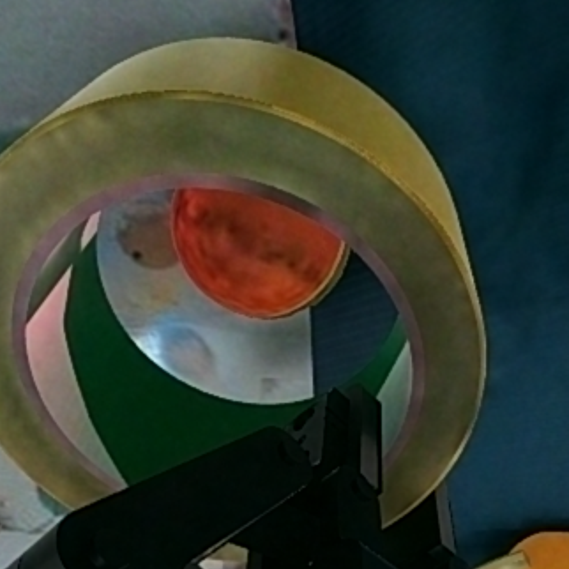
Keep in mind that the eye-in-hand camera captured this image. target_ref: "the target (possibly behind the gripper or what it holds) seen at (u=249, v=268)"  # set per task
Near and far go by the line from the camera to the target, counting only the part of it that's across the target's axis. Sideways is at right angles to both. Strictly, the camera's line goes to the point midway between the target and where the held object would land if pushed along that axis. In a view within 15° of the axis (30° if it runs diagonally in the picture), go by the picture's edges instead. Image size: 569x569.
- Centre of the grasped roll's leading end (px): (253, 277)
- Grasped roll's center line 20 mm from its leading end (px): (243, 315)
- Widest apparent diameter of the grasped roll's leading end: 447 px
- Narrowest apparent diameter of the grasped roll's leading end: 392 px
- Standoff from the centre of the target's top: 6.3 mm
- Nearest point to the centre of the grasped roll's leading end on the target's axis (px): (245, 281)
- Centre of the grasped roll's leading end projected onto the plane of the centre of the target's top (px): (257, 265)
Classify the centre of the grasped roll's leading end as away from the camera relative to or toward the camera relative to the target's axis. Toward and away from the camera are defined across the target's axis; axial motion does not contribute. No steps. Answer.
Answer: Toward
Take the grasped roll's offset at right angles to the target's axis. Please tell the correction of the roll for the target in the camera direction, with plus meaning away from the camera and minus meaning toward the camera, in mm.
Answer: +1.7 mm
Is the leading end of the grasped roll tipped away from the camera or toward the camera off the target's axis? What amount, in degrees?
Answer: 4° away
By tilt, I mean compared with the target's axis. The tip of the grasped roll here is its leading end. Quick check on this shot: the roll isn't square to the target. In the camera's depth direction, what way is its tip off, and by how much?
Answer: Away from the camera, 4°
